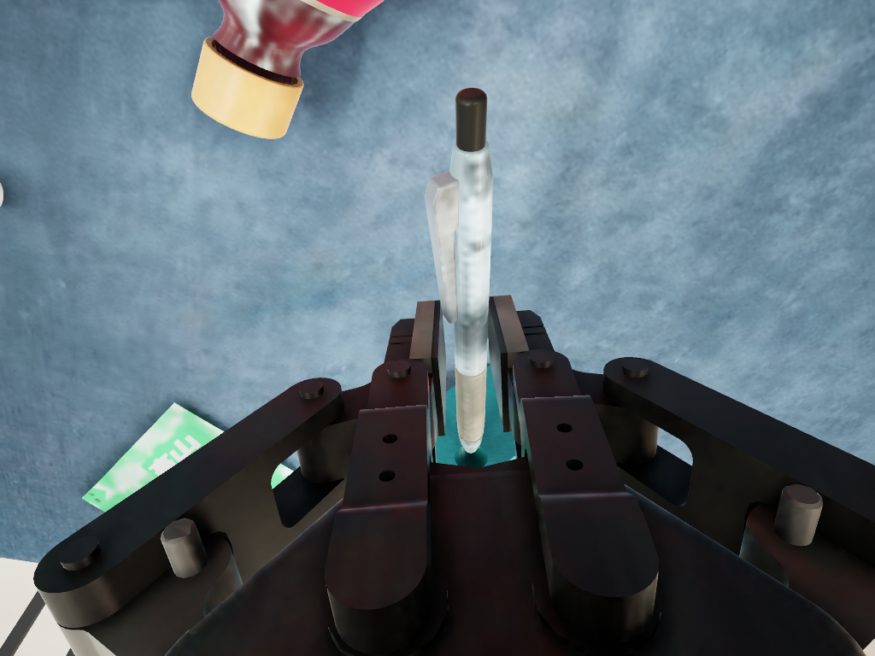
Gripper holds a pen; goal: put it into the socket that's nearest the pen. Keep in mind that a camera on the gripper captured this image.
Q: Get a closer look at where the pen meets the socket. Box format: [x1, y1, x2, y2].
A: [400, 340, 570, 510]
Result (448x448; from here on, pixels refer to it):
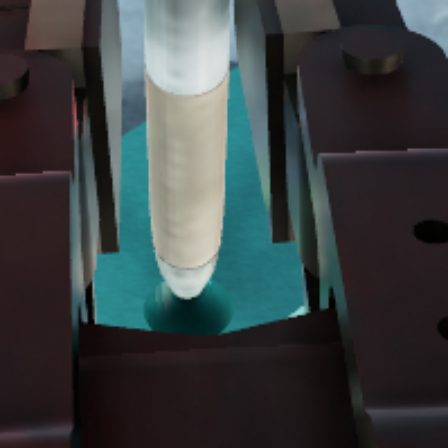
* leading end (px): (186, 285)
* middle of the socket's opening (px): (188, 308)
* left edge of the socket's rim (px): (143, 310)
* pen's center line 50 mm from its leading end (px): (186, 87)
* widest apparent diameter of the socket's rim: 91 px
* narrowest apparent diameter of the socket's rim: 67 px
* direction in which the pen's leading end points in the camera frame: [0.04, 0.65, 0.76]
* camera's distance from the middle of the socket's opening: 22.3 cm
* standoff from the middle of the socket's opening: 1.8 mm
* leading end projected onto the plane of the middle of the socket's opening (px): (187, 294)

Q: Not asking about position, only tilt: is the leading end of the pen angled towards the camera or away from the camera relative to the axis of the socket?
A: away

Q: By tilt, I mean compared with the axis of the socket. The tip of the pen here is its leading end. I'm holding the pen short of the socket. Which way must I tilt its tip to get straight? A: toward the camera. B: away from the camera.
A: A

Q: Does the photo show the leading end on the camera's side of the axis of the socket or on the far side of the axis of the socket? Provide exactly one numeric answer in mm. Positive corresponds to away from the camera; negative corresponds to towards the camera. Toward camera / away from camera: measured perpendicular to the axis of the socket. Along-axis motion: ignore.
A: 2.8
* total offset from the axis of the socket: 2.8 mm
